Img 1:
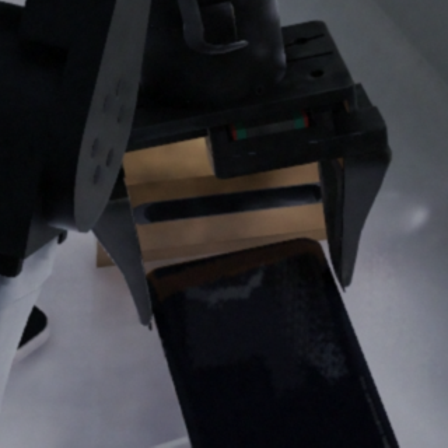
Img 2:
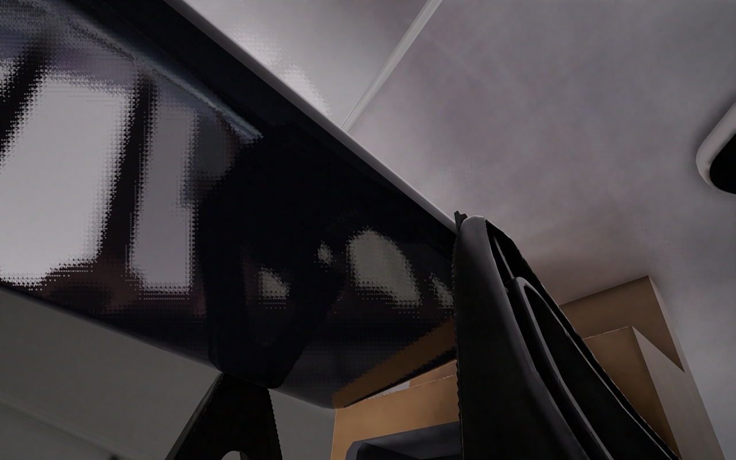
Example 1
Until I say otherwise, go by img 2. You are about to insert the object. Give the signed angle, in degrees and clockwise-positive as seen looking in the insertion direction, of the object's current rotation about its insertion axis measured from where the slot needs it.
-6°
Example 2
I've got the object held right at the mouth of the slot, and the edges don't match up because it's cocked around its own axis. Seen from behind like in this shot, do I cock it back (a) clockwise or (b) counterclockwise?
a
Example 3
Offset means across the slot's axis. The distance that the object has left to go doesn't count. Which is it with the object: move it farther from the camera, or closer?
Move it closer to the camera, 2 mm.
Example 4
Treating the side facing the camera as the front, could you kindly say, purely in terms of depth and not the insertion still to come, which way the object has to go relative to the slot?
Toward the front
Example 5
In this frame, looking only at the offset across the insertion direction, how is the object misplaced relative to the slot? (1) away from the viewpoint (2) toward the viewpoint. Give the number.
1
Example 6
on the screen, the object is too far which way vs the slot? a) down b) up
b
